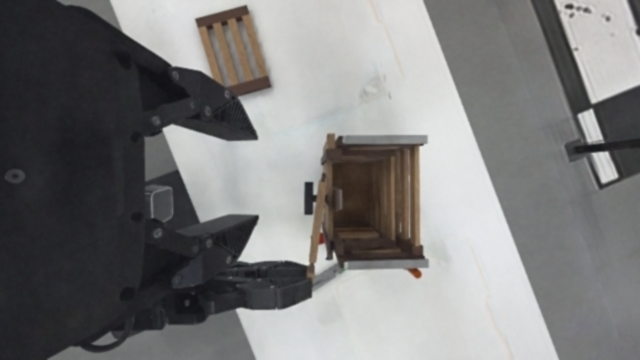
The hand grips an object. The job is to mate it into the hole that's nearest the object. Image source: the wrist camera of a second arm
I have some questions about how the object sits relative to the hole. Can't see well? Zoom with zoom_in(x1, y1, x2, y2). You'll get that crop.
zoom_in(270, 120, 370, 220)
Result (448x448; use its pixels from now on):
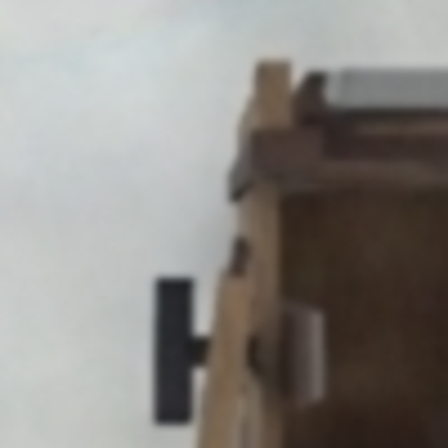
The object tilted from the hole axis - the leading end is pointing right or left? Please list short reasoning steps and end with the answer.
Leading end at (241,237)
50 mm back along its center line: (218,415)
If it were straight, that would be at (243,421)
The difference has a component of 26.3 px left
At about 3.64 px/mm, that's 26.3 / 3.64 = 7.2 mm
Its back end leans asin(7.2 / 50) = 8° that way, so its leading end points right
Final answer: Right
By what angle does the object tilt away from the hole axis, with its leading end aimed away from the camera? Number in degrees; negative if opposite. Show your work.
If it were straight, the object would be seen about 89° from end-on
It's seen about 96° from end-on
Its back end leans 96 - 89 = 7° away from the camera, so its leading end points toward the camera
Final answer: -7
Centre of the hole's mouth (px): (273,175)
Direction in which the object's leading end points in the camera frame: [0.13, -0.98, -0.13]
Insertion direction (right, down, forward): [-0.01, -1.00, -0.01]
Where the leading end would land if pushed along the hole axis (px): (240,173)
